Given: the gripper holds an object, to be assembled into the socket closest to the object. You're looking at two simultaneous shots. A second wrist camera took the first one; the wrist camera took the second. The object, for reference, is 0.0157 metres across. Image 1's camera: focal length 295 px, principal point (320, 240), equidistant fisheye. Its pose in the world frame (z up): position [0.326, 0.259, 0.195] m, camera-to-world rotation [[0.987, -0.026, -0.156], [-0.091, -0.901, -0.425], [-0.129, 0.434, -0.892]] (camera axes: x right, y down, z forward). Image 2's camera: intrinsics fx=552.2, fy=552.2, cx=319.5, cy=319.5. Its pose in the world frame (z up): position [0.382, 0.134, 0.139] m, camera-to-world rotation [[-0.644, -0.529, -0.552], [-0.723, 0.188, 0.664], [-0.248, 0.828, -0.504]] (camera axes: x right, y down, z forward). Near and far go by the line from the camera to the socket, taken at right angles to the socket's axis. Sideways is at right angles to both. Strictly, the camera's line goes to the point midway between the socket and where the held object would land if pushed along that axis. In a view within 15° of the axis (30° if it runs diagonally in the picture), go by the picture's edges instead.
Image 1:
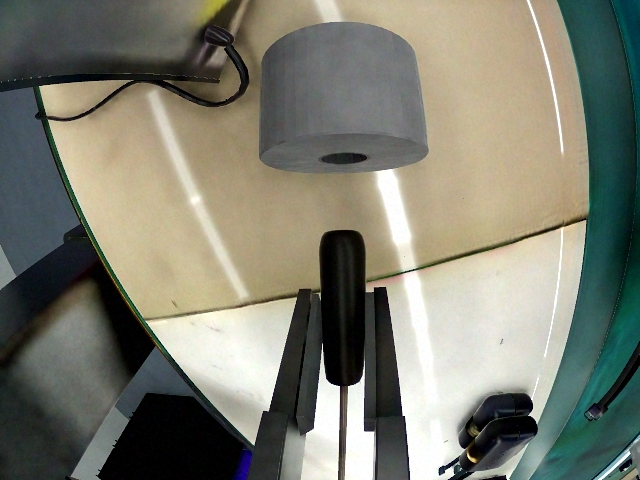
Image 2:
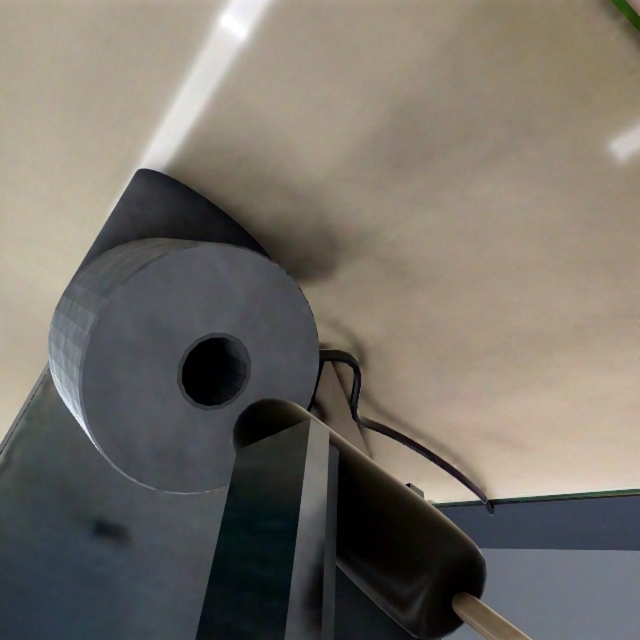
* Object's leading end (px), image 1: (341, 230)
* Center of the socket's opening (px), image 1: (344, 158)
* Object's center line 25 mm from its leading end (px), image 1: (343, 304)
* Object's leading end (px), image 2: (260, 427)
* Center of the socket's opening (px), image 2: (215, 371)
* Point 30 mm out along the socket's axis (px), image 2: (280, 407)
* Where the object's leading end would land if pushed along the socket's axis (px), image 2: (207, 393)
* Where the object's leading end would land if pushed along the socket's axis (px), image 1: (338, 155)
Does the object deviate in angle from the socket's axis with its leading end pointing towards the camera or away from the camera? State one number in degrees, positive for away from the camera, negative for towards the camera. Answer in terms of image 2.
0.3
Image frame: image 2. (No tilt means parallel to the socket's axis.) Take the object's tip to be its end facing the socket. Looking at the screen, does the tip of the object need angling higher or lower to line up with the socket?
Lower
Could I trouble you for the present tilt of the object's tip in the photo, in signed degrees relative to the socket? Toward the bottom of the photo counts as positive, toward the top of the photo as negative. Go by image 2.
-4.7°
